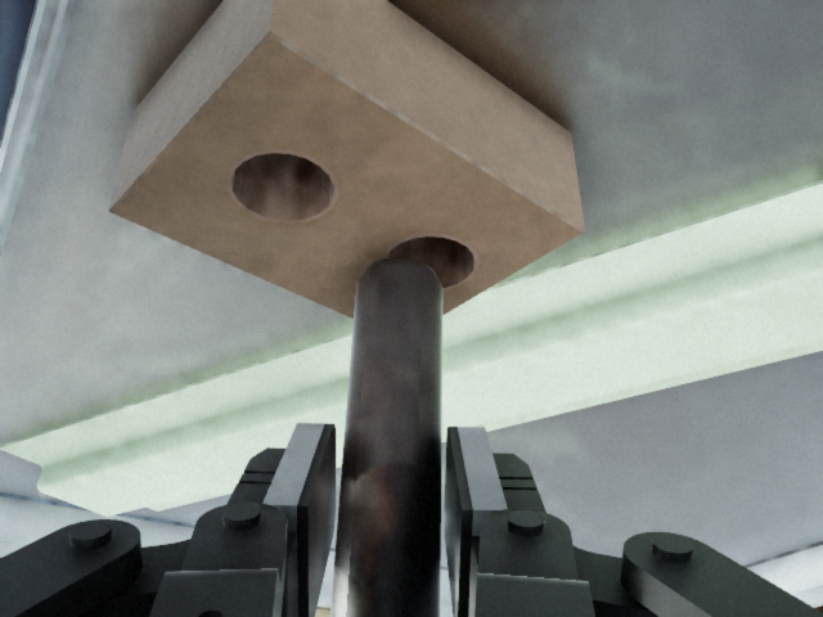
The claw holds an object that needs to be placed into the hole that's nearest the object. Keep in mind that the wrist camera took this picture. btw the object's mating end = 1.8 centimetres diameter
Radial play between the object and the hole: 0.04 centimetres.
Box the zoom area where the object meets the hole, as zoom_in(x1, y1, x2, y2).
zoom_in(200, 170, 600, 570)
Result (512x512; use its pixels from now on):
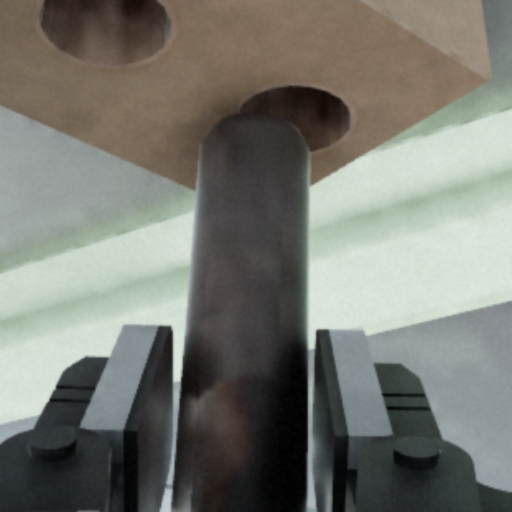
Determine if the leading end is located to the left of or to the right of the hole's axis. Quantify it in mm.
Left, 6.3 mm
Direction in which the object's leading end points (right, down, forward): [0.03, -0.88, 0.47]
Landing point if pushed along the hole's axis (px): (255, 119)
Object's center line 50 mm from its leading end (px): (241, 443)
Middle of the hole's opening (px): (293, 121)
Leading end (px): (255, 136)
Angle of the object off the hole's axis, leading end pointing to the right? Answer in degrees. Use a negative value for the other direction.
2
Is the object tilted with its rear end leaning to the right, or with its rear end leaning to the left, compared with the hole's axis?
Left
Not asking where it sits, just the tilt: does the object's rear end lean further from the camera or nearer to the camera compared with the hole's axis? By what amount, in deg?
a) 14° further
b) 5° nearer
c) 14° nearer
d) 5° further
d
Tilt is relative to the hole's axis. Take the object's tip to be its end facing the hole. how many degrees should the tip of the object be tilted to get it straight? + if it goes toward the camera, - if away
-5°
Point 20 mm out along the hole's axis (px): (295, 226)
